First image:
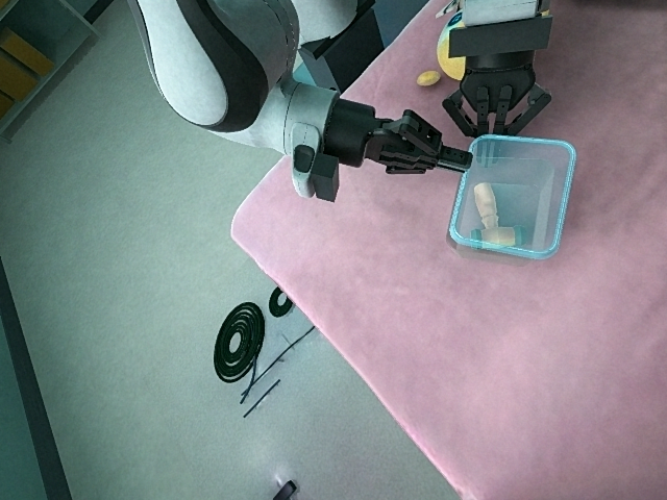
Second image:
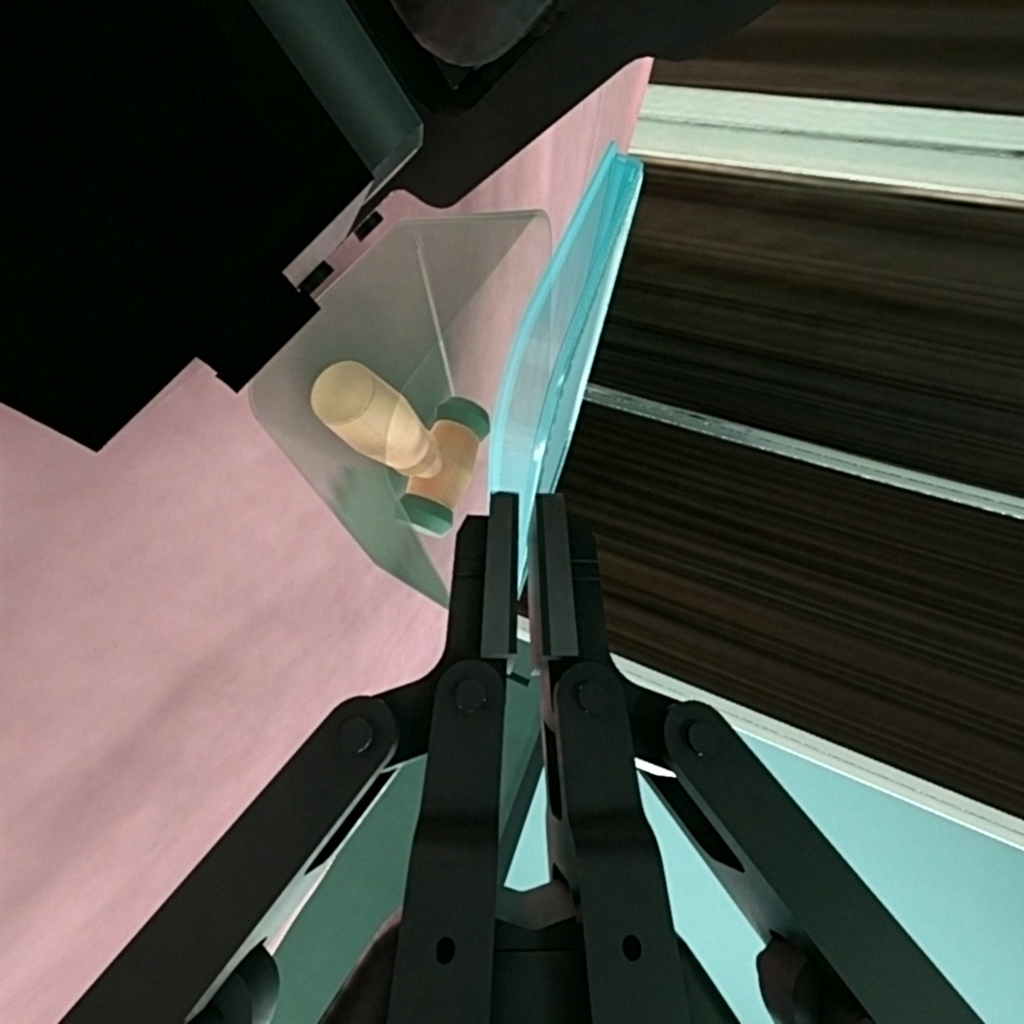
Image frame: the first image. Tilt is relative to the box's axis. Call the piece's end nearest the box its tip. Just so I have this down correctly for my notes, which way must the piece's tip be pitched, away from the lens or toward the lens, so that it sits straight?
Toward
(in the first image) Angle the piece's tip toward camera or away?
toward
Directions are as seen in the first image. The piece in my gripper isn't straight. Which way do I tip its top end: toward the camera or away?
Away from the camera.
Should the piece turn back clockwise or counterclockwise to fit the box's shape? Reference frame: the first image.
counterclockwise
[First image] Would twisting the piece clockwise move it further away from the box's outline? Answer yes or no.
Yes
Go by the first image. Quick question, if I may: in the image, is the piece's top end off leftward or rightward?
It is off 5° rightward.
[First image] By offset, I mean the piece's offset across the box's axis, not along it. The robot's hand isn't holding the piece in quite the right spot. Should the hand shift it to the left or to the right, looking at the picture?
It should shift it to the left.
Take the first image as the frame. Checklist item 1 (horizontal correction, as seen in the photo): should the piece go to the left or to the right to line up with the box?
Left
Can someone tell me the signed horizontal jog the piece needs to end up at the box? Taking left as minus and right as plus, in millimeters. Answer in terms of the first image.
-11 mm
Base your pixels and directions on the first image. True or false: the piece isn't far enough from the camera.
False
